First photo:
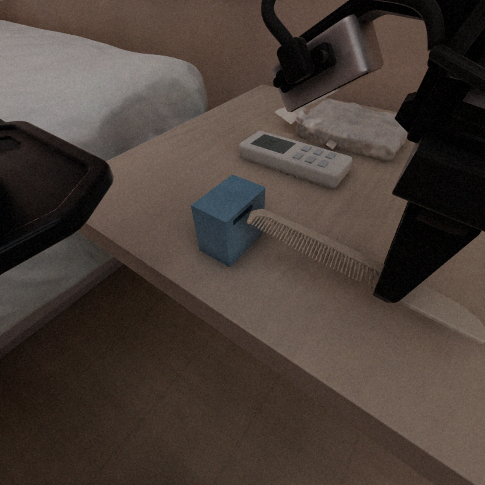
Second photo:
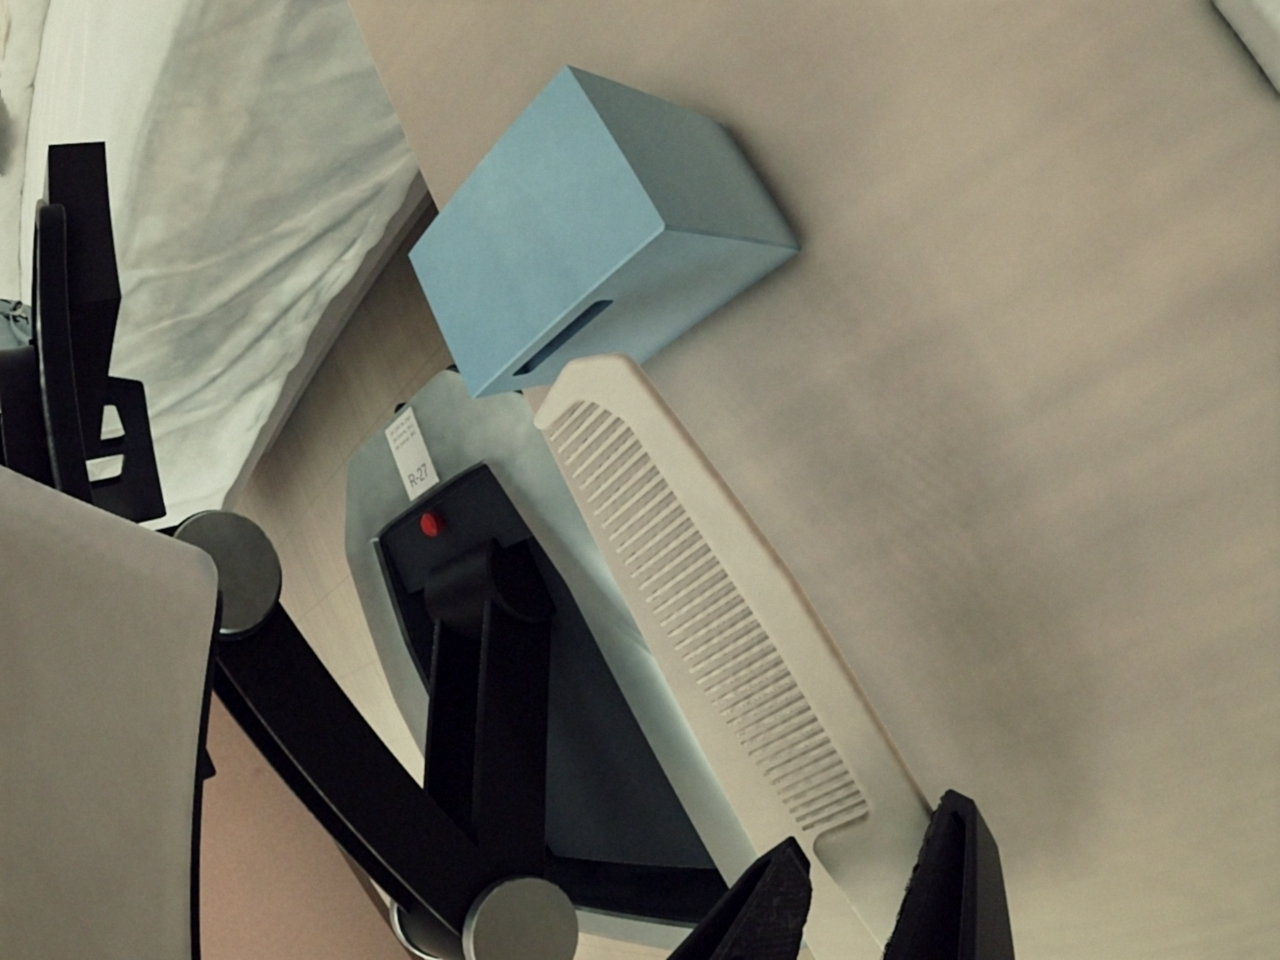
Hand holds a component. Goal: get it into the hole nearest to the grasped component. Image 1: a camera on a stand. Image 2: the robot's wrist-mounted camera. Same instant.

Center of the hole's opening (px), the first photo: (243, 214)
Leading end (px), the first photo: (250, 212)
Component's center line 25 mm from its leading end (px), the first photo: (278, 227)
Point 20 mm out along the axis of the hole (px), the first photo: (264, 224)
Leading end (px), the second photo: (569, 363)
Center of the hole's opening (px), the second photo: (560, 339)
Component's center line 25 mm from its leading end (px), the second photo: (645, 487)
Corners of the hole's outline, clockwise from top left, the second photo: (509, 376), (596, 300), (616, 299), (529, 373)
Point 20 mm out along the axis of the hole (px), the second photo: (609, 438)
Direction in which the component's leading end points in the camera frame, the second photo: [-0.53, -0.85, 0.01]
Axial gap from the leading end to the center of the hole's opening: 5.8 mm
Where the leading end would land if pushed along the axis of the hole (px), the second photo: (554, 335)
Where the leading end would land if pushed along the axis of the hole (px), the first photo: (244, 210)
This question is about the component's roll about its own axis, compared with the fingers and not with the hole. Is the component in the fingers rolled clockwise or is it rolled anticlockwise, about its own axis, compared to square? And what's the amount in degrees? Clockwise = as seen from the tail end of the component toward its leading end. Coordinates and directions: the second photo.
1° anticlockwise
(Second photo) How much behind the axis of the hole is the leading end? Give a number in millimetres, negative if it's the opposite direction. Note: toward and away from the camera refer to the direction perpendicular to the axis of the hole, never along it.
-3.7
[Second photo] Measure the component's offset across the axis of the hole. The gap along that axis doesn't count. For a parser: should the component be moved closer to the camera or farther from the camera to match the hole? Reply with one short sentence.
It should be moved farther from the camera.
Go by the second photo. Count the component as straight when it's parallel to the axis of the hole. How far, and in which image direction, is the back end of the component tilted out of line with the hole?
5° to the right
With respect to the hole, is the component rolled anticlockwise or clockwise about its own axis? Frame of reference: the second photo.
Clockwise
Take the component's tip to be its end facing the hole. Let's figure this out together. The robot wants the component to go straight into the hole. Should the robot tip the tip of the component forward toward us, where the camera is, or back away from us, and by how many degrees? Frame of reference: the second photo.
Back away from us, 3 degrees.
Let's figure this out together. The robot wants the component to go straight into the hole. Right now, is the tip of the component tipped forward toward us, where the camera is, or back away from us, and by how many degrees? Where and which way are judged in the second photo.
Forward toward us, 3 degrees.
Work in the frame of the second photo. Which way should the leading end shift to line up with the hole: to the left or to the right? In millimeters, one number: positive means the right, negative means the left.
0.5
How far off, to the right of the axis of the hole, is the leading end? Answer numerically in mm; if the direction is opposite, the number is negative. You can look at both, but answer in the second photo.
-0.5
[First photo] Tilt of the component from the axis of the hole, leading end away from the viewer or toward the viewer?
Toward
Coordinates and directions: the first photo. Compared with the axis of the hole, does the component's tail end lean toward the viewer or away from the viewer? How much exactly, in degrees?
5° away
